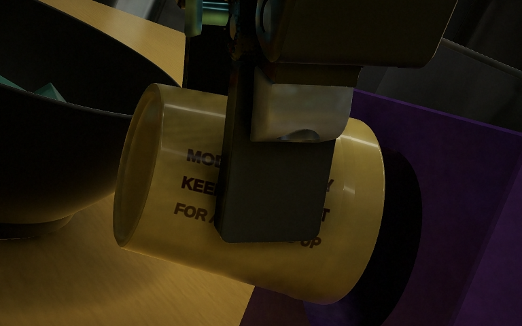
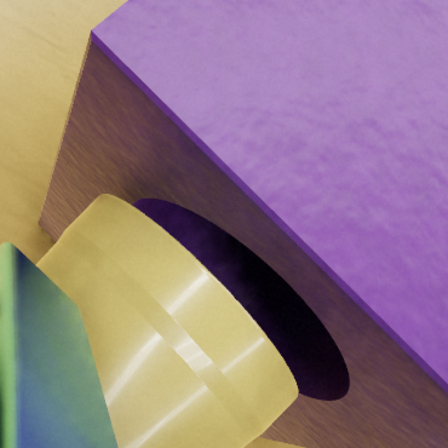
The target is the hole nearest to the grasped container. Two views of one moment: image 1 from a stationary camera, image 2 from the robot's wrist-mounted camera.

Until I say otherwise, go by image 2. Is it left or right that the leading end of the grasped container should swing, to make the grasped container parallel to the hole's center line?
left
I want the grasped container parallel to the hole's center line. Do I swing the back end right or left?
right
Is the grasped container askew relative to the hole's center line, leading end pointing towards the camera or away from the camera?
towards
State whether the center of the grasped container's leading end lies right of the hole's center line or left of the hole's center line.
left
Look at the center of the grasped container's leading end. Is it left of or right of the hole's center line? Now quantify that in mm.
left, 5.3 mm
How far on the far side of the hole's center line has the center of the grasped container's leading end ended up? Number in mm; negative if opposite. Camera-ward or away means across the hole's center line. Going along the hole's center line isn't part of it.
-6.3
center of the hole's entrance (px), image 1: (355, 243)
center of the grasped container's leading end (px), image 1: (334, 210)
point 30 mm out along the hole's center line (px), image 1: (250, 210)
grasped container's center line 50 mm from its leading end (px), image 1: (142, 171)
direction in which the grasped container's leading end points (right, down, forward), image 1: [0.91, 0.20, 0.37]
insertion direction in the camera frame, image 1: [0.86, 0.30, 0.42]
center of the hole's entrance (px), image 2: (229, 302)
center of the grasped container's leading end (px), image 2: (193, 295)
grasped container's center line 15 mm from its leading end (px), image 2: (127, 362)
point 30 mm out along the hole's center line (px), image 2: (110, 438)
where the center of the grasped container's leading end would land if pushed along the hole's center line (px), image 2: (214, 273)
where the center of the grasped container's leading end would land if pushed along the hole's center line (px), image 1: (351, 216)
